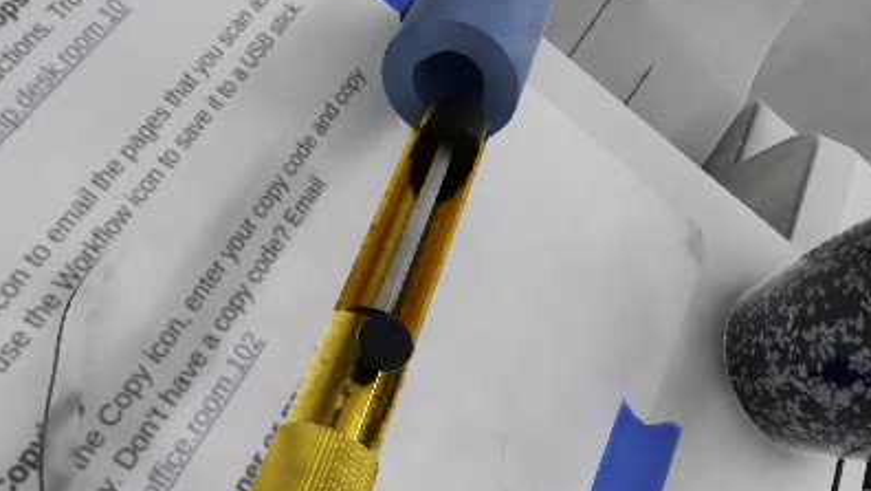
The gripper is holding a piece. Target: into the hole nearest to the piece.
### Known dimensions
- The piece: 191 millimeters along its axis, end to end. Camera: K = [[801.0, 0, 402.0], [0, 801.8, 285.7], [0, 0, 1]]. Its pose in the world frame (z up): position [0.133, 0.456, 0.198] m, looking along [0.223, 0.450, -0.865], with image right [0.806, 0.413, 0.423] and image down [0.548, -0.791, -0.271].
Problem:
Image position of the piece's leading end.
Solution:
(457, 117)

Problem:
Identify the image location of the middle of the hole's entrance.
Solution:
(448, 85)

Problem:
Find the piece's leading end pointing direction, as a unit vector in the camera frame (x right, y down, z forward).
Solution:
[0.29, -0.76, 0.58]

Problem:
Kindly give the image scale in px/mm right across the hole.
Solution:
4.0

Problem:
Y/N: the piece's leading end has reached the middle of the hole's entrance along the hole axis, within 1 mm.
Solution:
No

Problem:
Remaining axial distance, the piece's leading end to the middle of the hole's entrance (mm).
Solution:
4.9 mm

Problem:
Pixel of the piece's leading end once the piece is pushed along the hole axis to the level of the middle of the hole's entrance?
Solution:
(462, 107)

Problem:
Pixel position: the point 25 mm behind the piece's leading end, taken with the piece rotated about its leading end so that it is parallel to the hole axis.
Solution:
(431, 178)

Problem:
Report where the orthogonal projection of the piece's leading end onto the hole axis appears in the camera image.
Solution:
(443, 95)

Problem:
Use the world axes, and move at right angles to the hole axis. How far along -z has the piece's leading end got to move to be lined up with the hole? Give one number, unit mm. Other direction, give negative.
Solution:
-2.7

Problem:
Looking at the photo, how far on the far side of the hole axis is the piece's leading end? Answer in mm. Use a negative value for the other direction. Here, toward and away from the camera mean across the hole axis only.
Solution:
4.3

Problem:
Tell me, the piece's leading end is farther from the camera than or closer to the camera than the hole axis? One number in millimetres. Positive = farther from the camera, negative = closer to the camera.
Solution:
4.3

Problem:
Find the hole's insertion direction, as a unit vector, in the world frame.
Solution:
[0.00, 0.96, -0.26]

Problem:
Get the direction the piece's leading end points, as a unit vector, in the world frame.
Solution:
[-0.05, 0.98, -0.17]

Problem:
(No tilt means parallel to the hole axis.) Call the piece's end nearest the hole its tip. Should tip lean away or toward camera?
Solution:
away

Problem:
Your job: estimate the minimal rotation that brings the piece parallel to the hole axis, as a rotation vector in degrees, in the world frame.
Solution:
[-6, -1, -3]
